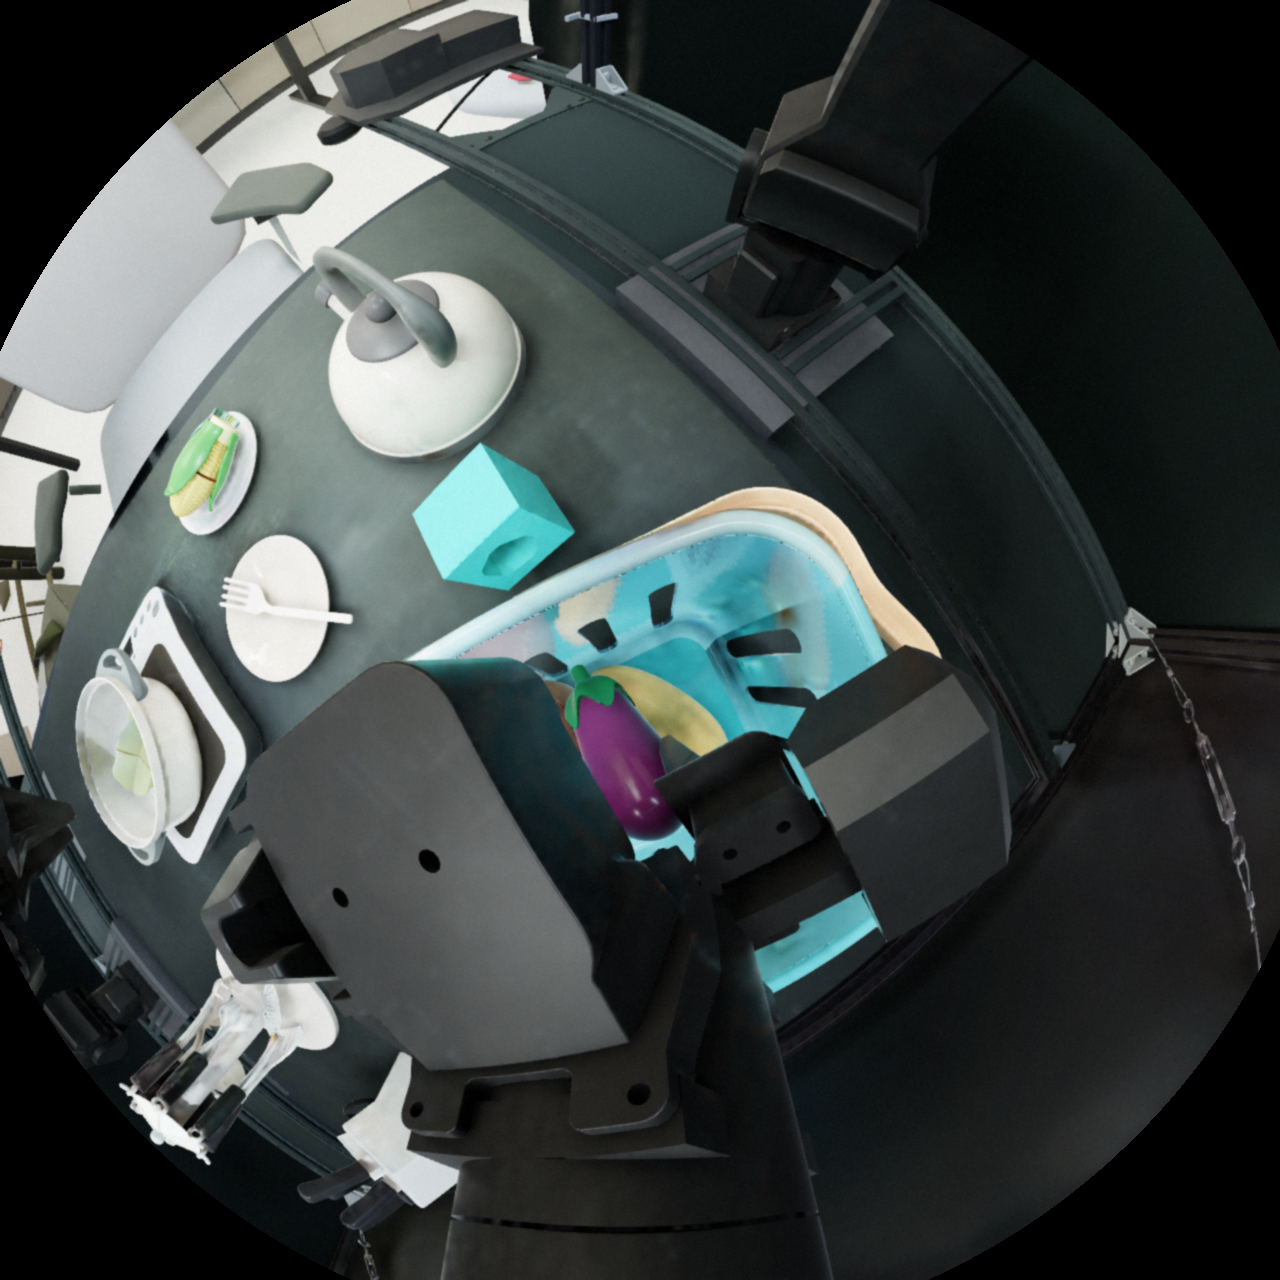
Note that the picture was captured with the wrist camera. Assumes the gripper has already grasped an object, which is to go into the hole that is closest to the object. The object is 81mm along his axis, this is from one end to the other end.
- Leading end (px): (576, 667)
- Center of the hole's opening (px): (510, 557)
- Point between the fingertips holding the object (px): (629, 769)
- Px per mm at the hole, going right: 2.1
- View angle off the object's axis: 60°
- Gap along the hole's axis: 62.3 mm
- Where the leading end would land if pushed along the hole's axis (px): (510, 557)

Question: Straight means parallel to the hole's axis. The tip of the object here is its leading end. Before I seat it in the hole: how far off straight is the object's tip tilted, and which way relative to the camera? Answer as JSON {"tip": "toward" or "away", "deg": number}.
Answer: {"tip": "away", "deg": 17}

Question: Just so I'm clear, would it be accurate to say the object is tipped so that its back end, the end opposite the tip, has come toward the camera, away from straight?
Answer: Yes

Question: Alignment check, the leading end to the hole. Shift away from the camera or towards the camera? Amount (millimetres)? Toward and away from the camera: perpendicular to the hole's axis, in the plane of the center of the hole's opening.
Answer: Away, 0.4 mm

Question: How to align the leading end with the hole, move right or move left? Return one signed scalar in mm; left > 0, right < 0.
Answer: -0.2
